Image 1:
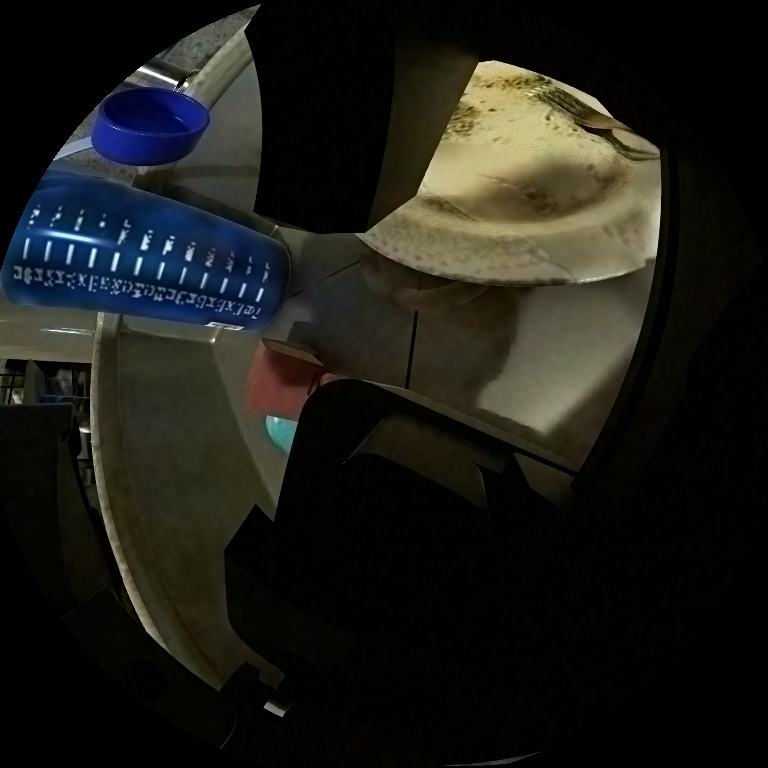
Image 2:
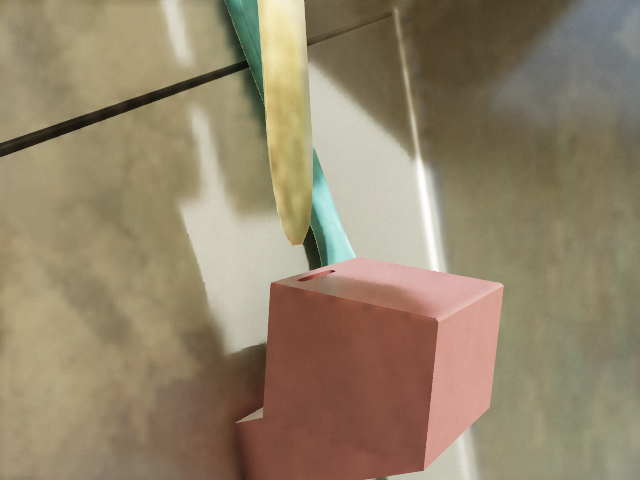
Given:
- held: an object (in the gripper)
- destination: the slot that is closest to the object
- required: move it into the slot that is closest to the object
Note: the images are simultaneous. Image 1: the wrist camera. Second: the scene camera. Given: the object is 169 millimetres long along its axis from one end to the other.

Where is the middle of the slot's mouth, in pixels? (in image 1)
[312, 384]

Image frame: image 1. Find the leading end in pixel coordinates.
[321, 378]

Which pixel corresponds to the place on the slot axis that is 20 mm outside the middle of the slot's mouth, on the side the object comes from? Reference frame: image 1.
[321, 396]

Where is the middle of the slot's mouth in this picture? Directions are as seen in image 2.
[316, 275]

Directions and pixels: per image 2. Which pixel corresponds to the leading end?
[297, 244]

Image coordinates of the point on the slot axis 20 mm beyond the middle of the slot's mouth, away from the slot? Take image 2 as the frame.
[322, 191]

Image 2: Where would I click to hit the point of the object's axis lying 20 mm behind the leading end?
[292, 156]

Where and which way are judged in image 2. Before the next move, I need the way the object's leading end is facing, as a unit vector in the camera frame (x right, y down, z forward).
[0.05, 1.00, 0.05]

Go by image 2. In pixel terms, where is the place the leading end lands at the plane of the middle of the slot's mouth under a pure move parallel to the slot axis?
[294, 279]

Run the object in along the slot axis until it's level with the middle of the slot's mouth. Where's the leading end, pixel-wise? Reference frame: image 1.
[317, 374]

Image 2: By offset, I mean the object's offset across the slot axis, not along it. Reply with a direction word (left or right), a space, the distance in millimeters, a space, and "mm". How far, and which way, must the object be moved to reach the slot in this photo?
right 5.0 mm

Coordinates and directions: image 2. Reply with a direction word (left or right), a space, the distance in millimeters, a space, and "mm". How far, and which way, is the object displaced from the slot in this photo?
left 5.0 mm

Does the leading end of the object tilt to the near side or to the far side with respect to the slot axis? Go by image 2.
Near side

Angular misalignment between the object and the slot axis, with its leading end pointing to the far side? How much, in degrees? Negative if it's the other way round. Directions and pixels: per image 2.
-8

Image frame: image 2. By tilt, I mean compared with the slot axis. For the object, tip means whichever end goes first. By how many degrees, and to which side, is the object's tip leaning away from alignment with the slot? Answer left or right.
7 degrees, right

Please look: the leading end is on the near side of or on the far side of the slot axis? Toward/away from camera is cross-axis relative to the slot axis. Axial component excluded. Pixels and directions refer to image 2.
Near side

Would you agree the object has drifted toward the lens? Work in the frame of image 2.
Yes
